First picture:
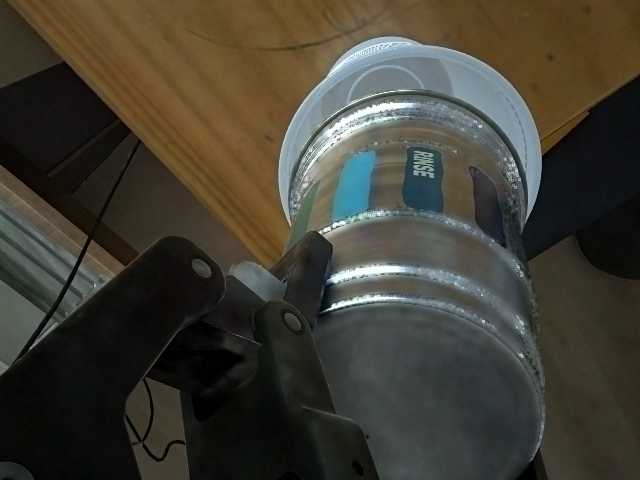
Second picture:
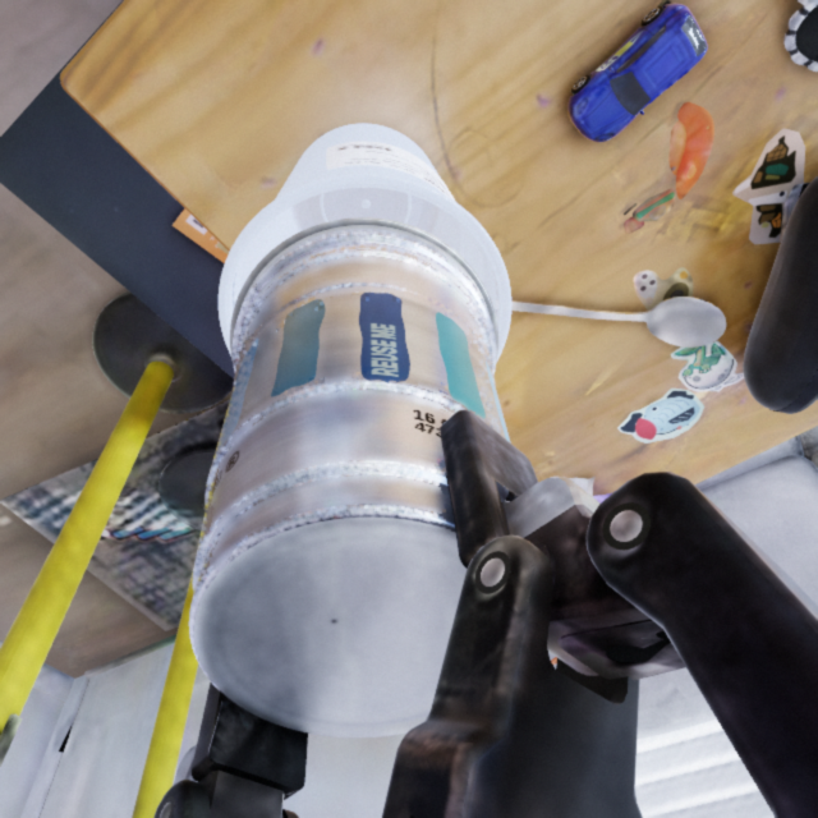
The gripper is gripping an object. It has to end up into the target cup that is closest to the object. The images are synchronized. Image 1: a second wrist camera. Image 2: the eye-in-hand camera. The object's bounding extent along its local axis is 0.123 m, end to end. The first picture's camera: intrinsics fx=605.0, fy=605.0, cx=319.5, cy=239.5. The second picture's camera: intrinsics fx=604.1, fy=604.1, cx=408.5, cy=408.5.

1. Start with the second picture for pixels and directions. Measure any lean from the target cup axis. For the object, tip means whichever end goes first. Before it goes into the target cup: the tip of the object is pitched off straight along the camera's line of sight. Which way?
Away from the lens

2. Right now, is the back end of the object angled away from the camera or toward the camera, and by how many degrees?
Toward the camera, 6 degrees

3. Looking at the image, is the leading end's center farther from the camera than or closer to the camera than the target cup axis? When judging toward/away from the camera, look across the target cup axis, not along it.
closer

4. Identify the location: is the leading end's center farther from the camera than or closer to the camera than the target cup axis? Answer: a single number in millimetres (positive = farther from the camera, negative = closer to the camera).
-4.4
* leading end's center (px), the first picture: [404, 206]
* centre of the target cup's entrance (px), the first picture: [408, 181]
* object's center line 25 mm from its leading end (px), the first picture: [403, 233]
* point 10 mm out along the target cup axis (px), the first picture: [411, 189]
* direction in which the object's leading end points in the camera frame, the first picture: [0.14, -0.45, 0.88]
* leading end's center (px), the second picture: [366, 351]
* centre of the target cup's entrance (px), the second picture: [367, 324]
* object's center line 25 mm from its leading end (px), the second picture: [366, 385]
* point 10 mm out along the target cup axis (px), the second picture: [367, 337]
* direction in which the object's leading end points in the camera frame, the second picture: [-0.06, -0.53, 0.85]
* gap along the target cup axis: 26.9 mm
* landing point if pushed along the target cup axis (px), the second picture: [366, 314]
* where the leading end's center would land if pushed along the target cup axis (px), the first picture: [398, 182]
